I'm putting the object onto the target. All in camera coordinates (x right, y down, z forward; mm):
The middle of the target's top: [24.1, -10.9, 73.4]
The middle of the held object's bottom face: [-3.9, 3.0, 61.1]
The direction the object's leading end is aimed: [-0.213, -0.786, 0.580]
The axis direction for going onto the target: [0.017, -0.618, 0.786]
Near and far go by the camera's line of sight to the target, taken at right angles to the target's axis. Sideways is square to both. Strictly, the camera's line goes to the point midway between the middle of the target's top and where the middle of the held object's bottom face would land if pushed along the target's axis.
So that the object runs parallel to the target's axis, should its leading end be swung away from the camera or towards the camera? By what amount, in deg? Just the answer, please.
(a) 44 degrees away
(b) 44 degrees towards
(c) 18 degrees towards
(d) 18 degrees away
d
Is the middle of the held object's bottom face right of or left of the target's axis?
left
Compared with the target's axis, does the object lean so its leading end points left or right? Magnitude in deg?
left, 9 degrees
